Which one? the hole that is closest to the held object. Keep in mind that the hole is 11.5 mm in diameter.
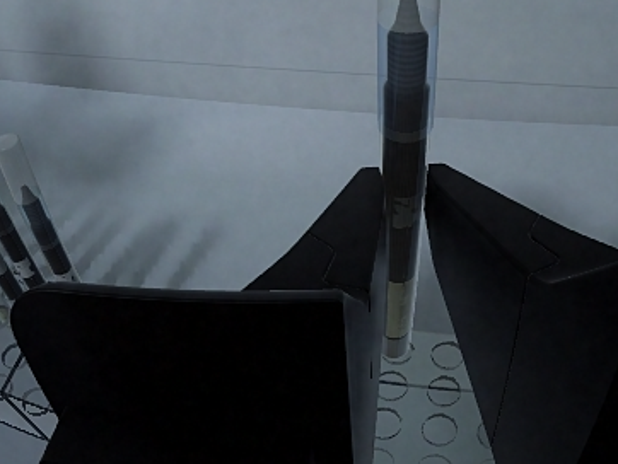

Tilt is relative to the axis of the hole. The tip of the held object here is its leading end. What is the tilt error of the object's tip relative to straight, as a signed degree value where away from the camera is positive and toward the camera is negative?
+4°
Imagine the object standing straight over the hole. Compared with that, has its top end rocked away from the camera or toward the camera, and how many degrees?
Toward the camera, 4 degrees.
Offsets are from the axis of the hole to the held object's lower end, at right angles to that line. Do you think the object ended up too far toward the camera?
Yes
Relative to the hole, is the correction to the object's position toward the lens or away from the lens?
Away from the lens
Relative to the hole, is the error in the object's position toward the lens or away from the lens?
Toward the lens
